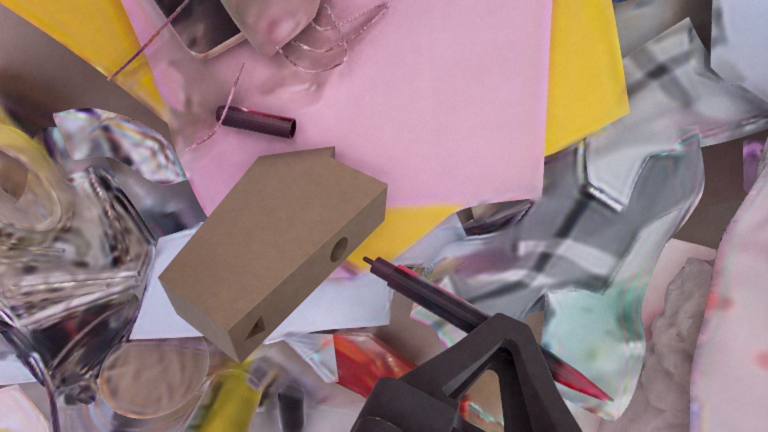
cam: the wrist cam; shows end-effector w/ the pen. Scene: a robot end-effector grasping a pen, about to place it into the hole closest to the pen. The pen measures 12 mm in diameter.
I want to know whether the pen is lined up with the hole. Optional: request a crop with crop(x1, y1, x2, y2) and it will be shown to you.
crop(310, 170, 470, 330)
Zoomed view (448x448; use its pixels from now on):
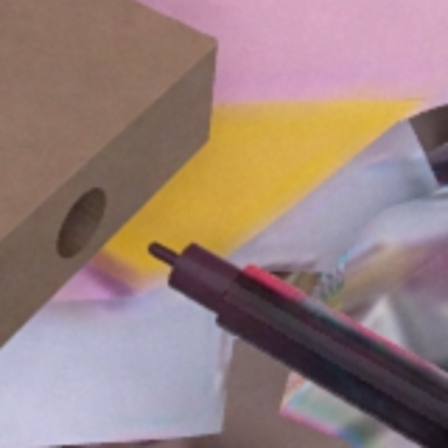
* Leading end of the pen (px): (149, 245)
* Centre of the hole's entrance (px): (81, 223)
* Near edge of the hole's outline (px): (66, 215)
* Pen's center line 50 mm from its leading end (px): (407, 393)
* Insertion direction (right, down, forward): [-0.83, -0.42, 0.37]
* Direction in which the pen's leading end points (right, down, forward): [-0.83, -0.43, 0.36]
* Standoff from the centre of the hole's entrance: 10.5 mm
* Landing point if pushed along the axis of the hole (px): (100, 218)
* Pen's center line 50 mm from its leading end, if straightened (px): (408, 391)
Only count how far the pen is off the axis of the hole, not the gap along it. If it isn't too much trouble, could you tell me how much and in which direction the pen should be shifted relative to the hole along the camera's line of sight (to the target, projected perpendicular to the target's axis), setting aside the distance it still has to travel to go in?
5.8 mm toward the camera
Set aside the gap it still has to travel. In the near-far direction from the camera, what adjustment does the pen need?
Move it nearer the camera.
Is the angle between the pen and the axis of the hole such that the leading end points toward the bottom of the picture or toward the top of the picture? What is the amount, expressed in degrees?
Up, 1°
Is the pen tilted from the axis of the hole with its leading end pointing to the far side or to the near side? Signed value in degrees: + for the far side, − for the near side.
0
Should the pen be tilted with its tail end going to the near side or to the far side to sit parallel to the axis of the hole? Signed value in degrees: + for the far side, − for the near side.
0
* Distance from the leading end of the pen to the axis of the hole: 6.3 mm
